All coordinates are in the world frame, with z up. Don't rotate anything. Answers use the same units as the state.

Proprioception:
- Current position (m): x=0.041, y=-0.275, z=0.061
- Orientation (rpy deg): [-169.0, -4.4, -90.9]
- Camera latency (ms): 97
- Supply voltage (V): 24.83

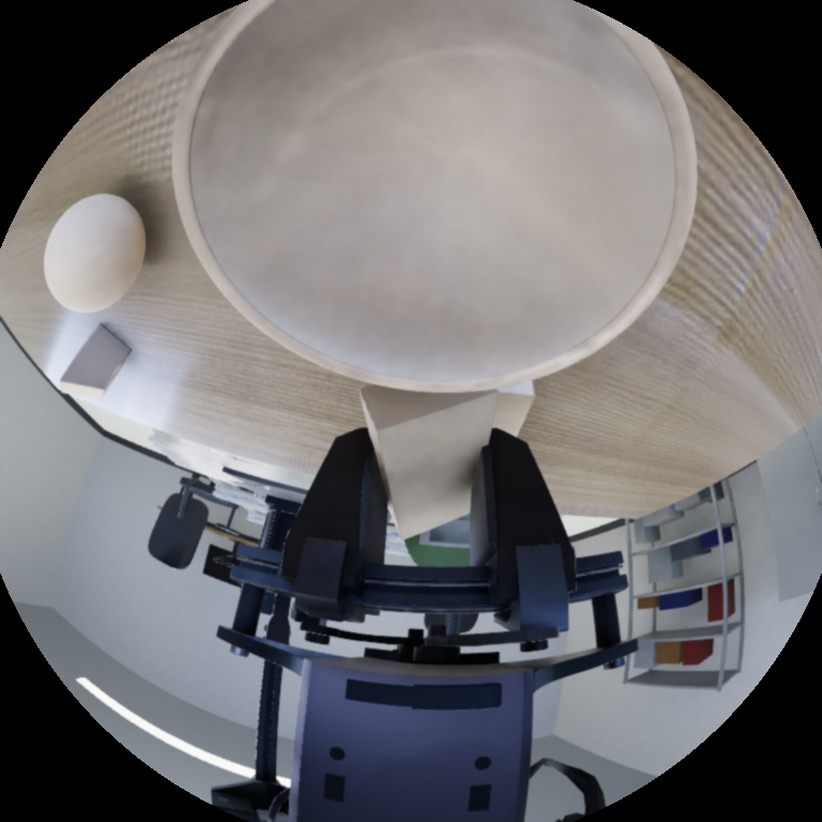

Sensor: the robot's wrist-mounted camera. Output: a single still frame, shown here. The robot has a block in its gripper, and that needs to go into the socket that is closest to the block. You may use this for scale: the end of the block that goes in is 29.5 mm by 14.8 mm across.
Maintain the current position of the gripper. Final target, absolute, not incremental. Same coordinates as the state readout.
x=0.041, y=-0.275, z=0.061
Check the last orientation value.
[-169.0, -4.4, -90.9]
